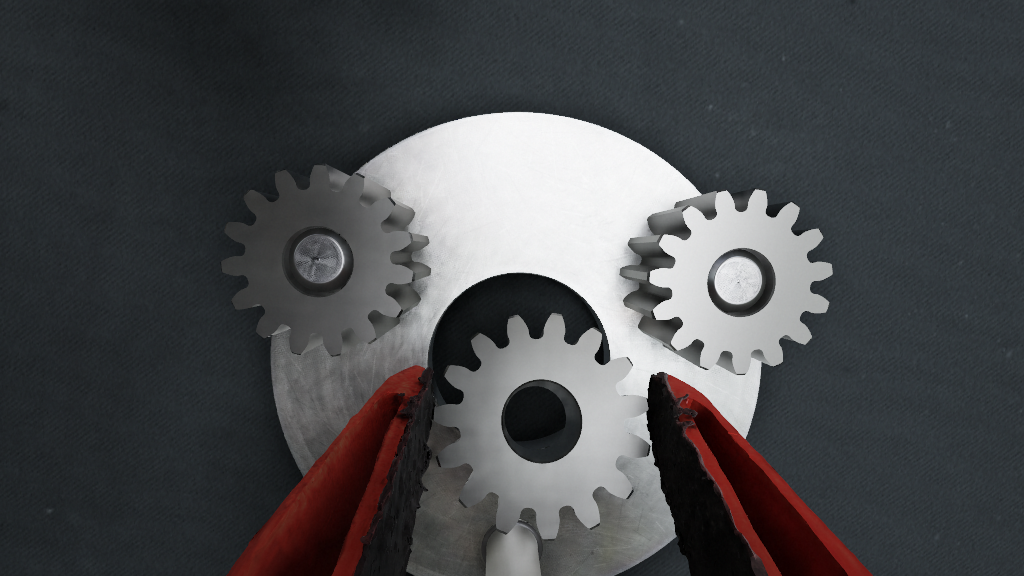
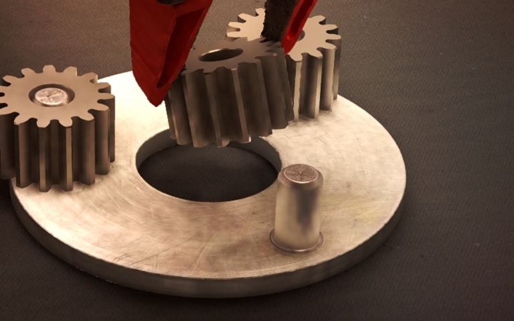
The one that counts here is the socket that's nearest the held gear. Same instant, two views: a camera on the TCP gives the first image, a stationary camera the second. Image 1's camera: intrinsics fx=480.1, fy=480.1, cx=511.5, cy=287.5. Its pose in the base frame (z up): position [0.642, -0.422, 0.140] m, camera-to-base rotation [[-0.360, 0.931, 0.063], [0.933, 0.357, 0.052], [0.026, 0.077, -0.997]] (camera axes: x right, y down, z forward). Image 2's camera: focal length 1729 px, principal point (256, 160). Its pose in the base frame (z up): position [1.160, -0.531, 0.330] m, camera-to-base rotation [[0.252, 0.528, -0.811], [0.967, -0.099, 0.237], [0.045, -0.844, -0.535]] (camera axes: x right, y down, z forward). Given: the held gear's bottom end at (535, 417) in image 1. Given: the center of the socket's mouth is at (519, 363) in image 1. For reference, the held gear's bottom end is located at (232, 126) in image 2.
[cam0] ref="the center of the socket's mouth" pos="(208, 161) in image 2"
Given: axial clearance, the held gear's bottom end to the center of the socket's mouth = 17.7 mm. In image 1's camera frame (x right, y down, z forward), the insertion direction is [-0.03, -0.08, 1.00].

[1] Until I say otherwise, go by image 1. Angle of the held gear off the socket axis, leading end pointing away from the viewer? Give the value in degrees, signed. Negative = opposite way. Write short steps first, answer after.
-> Leading end at (535, 417)
20 mm back along its center line: (540, 419)
If it were straight, that would be at (542, 451)
The difference has a component of 29.8 px toward the viewer
At about 4.79 px/mm, that's 29.8 / 4.79 = 6.2 mm
Its tail end leans asin(6.2 / 20) = 18° that way, so its leading end points away from the viewer
=> 18
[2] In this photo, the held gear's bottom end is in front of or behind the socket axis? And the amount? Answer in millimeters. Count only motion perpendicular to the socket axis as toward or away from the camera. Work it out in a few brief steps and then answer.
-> Image 1: leading end at (535, 417), socket at (519, 363)
Image 2: leading end at (232, 126), socket at (208, 161)
Let g be the gap along the axis, d the offset away from image 1's camera, and s the offset to the right in image 1
s ≈ 1.3 mm
In image 1 it looks 13.4 mm out along the axis: 0.24 g + 0.97 d - 0.02 s = 13.4
In image 2 it looks 12.0 mm out along the axis: 0.84 g - 0.37 d + 0.39 s = 12.0
Solving: g = 17.8 mm, d = 9.4 mm
=> 9.4 mm behind
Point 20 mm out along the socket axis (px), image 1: (522, 383)
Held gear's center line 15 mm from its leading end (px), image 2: (225, 84)
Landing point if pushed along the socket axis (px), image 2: (230, 170)
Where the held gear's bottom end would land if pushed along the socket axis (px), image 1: (530, 395)
